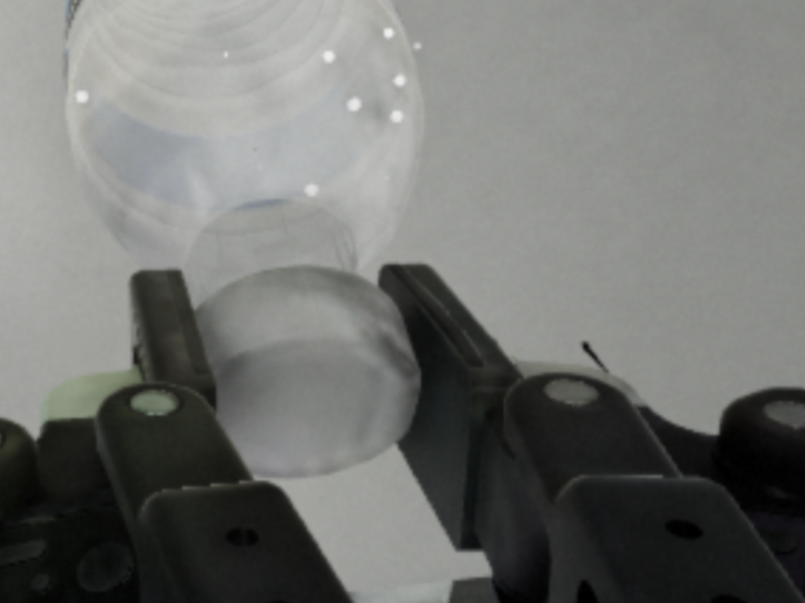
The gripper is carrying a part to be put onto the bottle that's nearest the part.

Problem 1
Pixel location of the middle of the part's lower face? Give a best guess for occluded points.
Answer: [287, 340]

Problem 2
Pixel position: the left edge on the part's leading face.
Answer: [177, 360]

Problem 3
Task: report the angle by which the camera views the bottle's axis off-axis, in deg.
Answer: 40.8°

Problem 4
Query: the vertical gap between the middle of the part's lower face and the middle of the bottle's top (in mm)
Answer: 9.1 mm

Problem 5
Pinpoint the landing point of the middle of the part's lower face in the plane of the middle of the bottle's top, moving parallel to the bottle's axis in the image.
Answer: [279, 296]

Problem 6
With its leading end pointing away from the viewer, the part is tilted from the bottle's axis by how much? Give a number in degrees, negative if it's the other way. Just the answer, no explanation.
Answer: -7.5

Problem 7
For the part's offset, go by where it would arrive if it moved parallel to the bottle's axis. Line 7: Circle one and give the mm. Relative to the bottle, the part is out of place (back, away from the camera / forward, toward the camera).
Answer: Forward, toward the camera, 2.0 mm

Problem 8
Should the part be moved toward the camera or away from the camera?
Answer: away from the camera
